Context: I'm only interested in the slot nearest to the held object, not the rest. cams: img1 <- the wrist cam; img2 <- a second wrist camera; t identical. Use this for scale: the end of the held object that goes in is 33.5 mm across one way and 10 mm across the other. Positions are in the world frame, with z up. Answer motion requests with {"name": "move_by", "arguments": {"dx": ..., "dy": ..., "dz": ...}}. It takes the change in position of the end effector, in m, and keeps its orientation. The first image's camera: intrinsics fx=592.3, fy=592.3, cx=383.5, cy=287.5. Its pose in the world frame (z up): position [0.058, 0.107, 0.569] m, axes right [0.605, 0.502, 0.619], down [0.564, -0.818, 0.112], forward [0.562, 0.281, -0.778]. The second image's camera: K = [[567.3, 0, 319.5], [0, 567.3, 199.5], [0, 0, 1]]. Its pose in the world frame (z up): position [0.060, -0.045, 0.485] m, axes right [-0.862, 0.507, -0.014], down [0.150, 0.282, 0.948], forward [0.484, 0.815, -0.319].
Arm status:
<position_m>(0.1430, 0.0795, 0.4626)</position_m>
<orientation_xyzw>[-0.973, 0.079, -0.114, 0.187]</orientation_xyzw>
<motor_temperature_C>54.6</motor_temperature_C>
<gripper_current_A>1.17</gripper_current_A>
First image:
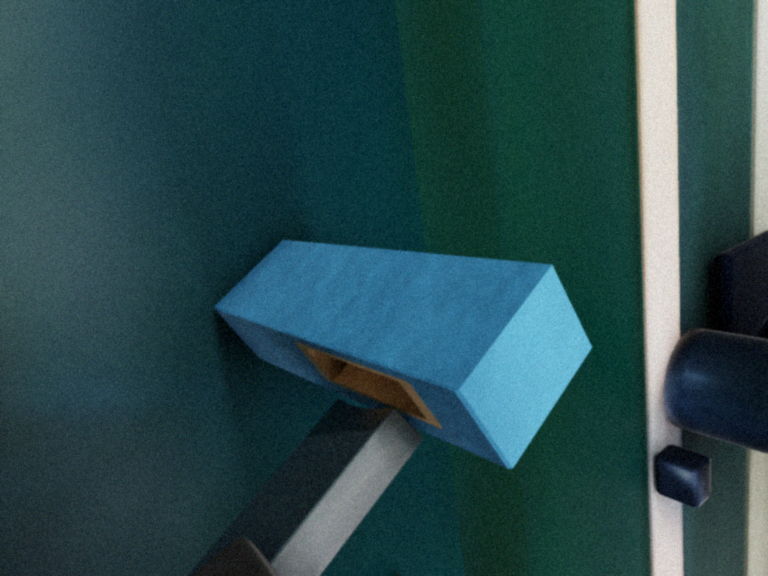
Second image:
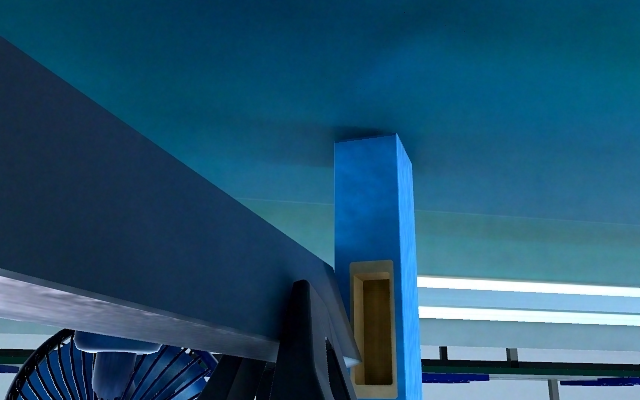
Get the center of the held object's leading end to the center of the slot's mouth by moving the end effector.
{"name": "move_by", "arguments": {"dx": -0.0123, "dy": 0.0037, "dz": 0.0032}}
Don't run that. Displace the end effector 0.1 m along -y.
{"name": "move_by", "arguments": {"dx": 0.0000, "dy": -0.1000, "dz": 0.0000}}
